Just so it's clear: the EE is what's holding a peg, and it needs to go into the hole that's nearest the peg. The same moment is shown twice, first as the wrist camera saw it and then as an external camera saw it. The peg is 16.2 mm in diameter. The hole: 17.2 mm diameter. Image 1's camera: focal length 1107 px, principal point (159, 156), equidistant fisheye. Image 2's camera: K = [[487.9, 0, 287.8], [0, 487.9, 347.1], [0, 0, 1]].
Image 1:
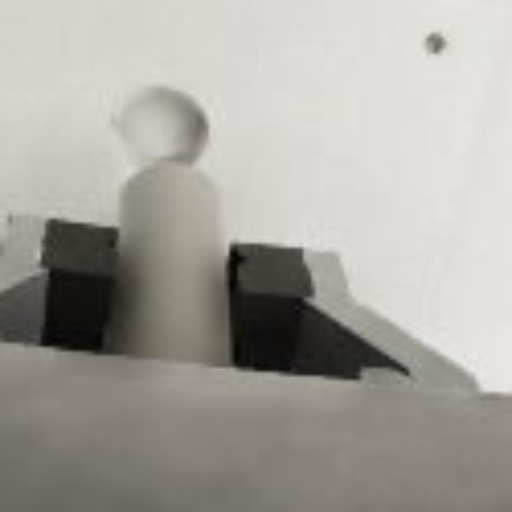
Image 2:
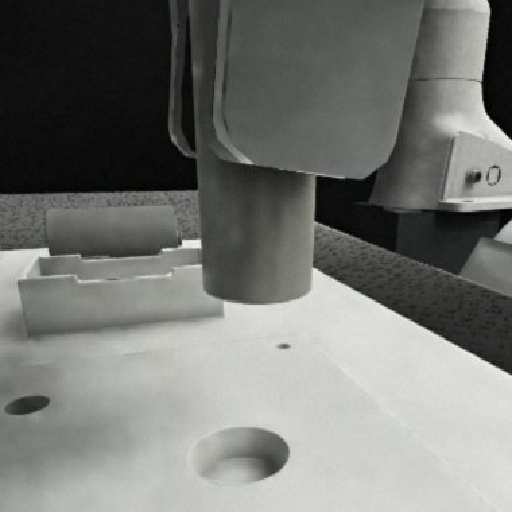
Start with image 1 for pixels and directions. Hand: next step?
Shift the peg 2.6 mm left and 3.4 mm to the far side. Then push it straight in.
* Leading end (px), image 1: (170, 207)
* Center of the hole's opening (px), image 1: (158, 132)
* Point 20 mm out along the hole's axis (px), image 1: (154, 193)
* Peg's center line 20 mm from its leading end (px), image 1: (168, 285)
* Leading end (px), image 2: (257, 289)
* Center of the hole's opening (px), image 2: (239, 452)
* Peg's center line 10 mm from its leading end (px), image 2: (257, 221)
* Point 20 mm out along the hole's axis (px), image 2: (233, 345)
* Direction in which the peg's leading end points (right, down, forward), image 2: [-0.02, 0.93, 0.38]
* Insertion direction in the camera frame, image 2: [0.00, 0.93, 0.37]
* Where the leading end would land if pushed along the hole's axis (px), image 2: (262, 455)
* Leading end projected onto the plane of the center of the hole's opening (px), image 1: (174, 116)
